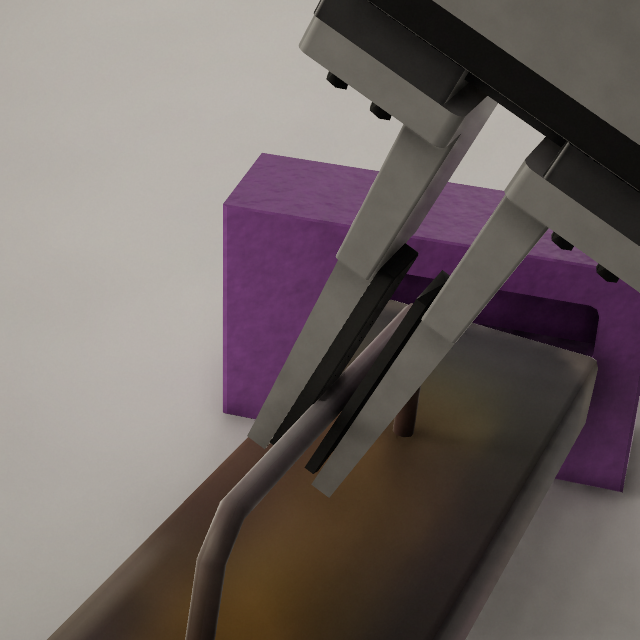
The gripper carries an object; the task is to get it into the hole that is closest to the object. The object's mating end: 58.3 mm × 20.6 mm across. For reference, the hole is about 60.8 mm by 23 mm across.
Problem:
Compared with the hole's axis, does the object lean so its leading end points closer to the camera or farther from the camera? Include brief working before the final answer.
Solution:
If it were straight, the object would be seen about 33° from end-on
It's seen about 28° from end-on
Its back end leans 33 - 28 = 5° closer to the camera, so its leading end points farther from the camera
So: Farther
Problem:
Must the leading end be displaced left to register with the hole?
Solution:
Yes
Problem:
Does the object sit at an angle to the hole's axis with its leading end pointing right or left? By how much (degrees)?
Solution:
Right, 8°
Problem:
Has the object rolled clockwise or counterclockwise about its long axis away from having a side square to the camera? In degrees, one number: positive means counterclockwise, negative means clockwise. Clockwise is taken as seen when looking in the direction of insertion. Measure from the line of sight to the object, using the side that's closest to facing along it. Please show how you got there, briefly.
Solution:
Across its leading end, its midline runs from (380,329) to (592,391)
Square to the camera, that would run from (394,293) to (574,427)
So it's rolled about 23° counterclockwise
So: +23
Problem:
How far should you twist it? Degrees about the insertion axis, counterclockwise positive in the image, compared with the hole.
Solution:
+3
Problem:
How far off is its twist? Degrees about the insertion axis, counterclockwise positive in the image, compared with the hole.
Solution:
-3
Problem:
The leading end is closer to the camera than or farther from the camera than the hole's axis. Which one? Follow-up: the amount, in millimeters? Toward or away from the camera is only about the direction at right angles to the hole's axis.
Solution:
Farther, 6.1 mm
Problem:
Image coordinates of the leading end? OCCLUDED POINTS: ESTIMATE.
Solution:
(484,359)
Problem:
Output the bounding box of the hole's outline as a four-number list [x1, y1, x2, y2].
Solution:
[361, 266, 600, 383]
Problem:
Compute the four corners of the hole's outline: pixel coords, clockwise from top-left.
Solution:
(365,266), (600,307), (588,383), (361,342)
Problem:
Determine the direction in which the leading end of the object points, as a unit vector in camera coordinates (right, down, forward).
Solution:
[0.38, -0.36, 0.85]
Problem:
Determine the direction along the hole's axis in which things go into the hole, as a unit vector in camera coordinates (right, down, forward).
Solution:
[0.28, -0.50, 0.82]
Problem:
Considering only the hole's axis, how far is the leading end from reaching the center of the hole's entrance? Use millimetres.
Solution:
4.9 mm
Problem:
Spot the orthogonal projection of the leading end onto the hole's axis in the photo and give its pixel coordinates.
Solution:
(473,334)
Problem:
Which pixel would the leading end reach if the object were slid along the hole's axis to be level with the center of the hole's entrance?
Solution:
(487,350)
